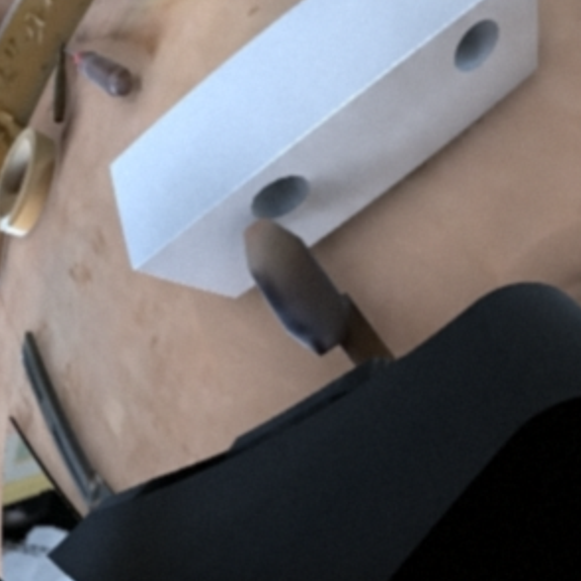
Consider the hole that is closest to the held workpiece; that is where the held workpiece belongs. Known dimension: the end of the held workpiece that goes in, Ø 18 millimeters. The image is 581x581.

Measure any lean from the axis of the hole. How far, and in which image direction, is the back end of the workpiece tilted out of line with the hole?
7° to the right
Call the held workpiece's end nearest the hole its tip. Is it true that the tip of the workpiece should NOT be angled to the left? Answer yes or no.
yes
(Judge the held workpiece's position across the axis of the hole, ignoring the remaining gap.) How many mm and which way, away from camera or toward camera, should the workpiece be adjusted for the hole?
2.5 mm toward the camera.
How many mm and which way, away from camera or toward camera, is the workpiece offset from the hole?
2.5 mm away from the camera.
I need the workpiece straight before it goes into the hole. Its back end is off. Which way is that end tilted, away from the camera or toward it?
Away from the camera.
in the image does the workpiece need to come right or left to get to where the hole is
right
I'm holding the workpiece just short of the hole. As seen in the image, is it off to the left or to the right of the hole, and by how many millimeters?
To the left, 10.4 mm
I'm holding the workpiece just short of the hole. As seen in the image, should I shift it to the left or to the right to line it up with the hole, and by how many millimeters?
To the right, 10.4 mm
